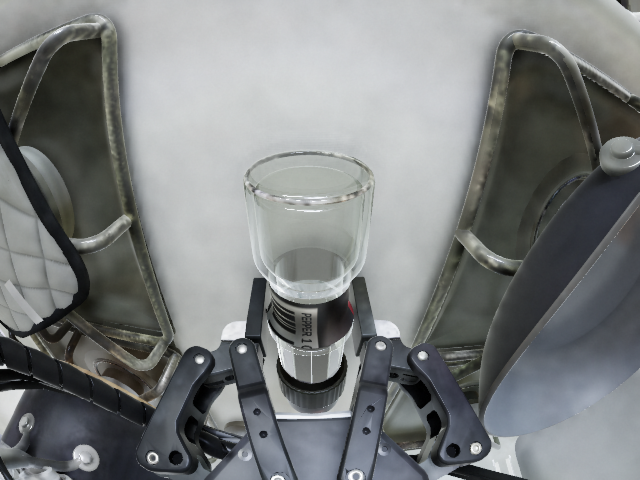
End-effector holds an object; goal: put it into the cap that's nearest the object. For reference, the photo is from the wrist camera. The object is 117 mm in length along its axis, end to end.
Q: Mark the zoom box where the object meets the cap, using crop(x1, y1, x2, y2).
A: crop(100, 60, 480, 440)
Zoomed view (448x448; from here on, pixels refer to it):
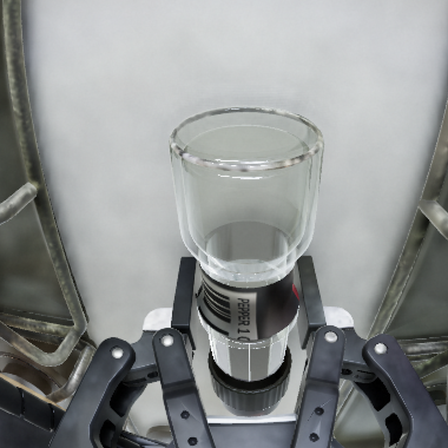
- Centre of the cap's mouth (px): (249, 357)
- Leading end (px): (248, 350)
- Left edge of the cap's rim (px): (211, 357)
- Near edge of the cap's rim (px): (250, 390)
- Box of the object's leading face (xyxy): [213, 321, 284, 382]
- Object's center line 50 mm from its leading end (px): (248, 285)
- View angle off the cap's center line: 34.3 degrees
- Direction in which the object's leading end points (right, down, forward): [-0.02, 0.81, 0.58]
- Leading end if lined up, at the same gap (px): (249, 354)
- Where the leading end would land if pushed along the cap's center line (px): (248, 354)
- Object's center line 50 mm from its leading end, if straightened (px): (247, 279)
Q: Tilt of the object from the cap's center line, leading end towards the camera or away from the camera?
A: Away
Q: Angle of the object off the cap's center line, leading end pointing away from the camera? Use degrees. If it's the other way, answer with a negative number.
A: +3.9
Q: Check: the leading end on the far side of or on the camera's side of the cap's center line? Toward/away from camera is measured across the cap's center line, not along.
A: Far side
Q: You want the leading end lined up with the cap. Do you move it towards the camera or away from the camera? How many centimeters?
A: Towards, 0.23 cm
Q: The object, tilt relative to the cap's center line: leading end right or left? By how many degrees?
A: 0.0 degrees
